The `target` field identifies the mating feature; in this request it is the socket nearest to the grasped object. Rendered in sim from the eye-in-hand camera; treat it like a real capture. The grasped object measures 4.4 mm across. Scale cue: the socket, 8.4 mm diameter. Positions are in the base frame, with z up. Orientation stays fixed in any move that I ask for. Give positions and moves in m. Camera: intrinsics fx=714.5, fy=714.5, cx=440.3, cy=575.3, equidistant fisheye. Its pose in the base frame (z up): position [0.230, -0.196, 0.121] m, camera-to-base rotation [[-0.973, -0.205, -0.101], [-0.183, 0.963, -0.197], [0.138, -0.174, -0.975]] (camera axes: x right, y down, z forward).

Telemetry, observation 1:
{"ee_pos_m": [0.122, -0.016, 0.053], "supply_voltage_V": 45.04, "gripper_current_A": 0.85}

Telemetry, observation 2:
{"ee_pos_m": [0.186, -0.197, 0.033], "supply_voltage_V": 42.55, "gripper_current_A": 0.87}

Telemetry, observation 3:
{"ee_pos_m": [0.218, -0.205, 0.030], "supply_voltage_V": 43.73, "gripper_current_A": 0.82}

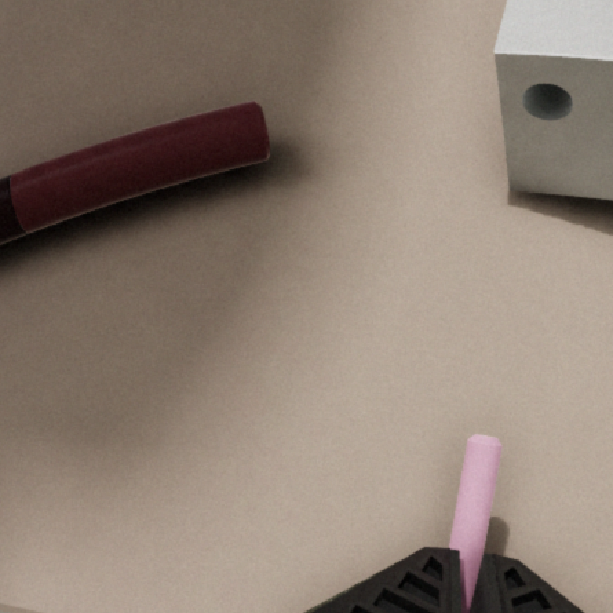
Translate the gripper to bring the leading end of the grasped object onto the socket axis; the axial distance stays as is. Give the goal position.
[0.218, -0.205, 0.031]
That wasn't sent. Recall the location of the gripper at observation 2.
[0.186, -0.197, 0.033]
